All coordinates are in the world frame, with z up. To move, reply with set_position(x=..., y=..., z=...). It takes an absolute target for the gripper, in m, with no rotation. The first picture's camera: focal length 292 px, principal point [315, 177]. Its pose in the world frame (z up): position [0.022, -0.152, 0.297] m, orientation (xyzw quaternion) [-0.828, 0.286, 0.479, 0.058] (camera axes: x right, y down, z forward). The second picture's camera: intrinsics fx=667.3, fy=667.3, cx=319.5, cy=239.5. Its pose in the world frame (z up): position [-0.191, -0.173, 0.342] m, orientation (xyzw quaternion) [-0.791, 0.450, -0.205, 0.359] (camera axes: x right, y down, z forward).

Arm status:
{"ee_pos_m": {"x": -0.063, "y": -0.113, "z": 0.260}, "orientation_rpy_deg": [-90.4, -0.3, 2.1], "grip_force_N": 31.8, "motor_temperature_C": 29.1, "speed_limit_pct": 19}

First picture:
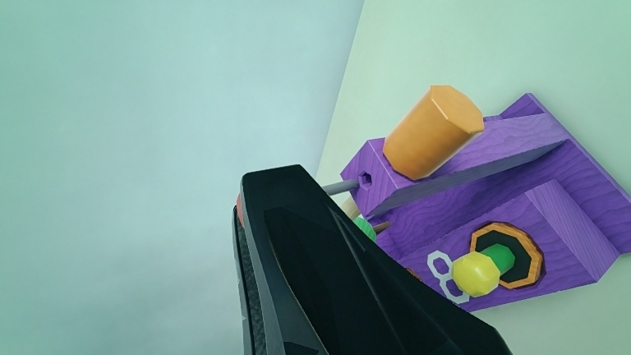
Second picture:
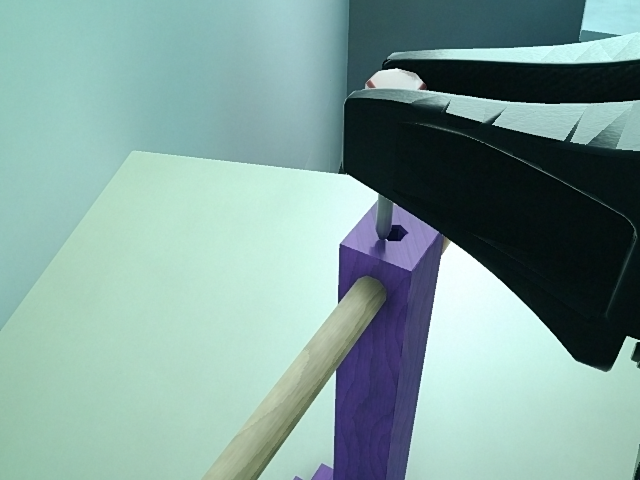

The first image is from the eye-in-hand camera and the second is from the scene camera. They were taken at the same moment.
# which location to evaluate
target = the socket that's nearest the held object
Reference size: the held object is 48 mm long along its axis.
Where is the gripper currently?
{"x": -0.063, "y": -0.113, "z": 0.260}
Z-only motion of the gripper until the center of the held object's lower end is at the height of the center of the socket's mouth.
set_position(x=-0.063, y=-0.113, z=0.260)
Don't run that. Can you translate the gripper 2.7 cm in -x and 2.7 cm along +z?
set_position(x=-0.090, y=-0.113, z=0.287)
